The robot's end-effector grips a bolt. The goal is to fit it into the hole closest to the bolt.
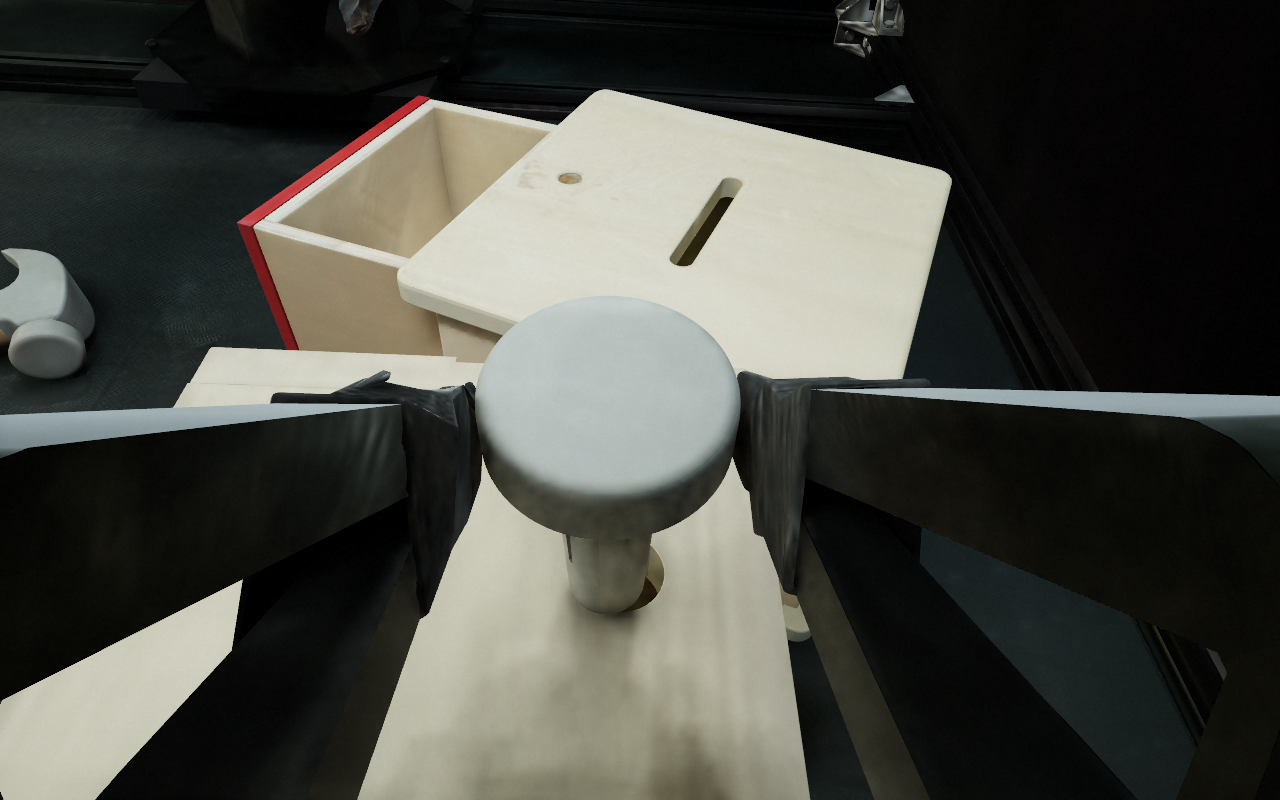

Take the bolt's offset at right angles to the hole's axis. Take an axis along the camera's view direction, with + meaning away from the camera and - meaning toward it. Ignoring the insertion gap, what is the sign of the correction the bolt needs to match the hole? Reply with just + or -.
+

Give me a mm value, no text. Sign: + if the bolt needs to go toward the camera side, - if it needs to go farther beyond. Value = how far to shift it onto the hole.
-2.4

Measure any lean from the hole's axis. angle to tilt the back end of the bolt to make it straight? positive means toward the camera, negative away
-5°

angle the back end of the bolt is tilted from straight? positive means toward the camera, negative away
+5°

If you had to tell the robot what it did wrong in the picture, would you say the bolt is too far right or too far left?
I'd say it's too far left.

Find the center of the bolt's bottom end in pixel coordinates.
(606, 579)

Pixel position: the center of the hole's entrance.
(620, 571)

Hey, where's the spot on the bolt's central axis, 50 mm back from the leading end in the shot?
(608, 410)

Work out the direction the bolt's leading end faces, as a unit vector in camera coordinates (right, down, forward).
[-0.04, 0.62, 0.78]

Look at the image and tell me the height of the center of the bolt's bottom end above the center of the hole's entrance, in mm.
1.1 mm

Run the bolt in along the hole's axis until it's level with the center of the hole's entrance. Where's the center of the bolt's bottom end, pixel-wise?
(606, 582)

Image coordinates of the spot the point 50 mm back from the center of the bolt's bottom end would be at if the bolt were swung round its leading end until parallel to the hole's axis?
(615, 383)

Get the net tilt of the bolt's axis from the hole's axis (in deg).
5 degrees

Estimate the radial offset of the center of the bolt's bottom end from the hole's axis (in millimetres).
3.4 mm
